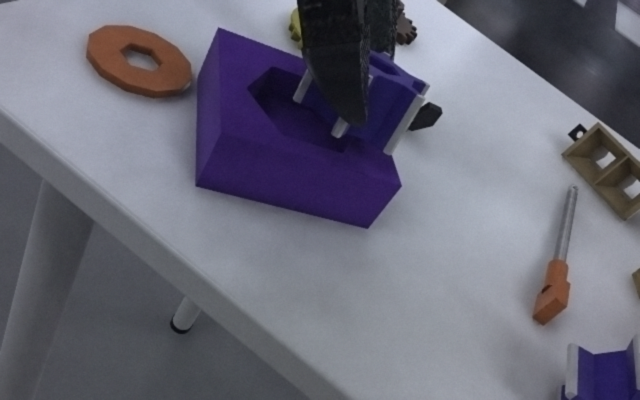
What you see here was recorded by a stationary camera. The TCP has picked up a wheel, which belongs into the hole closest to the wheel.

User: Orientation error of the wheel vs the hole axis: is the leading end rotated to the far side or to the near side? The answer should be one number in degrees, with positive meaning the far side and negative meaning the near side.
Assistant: -10.3
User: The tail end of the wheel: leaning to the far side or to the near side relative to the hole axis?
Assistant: far side
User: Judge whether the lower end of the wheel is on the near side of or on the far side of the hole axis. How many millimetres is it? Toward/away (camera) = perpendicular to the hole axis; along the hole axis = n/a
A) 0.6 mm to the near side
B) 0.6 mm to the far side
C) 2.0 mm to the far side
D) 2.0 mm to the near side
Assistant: D
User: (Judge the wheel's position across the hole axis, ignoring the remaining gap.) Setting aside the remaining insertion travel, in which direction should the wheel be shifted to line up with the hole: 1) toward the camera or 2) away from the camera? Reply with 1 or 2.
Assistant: 2
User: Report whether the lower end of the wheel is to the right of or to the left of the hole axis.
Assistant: right
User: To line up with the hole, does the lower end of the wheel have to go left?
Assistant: yes
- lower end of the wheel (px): (347, 119)
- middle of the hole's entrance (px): (306, 107)
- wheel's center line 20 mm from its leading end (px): (364, 89)
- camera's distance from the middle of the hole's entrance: 34.9 cm
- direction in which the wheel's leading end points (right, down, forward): [-0.44, 0.78, 0.45]
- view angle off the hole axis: 60.0 deg
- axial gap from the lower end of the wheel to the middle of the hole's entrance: 9.4 mm
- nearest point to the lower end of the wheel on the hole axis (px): (313, 95)
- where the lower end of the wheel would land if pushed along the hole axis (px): (340, 130)
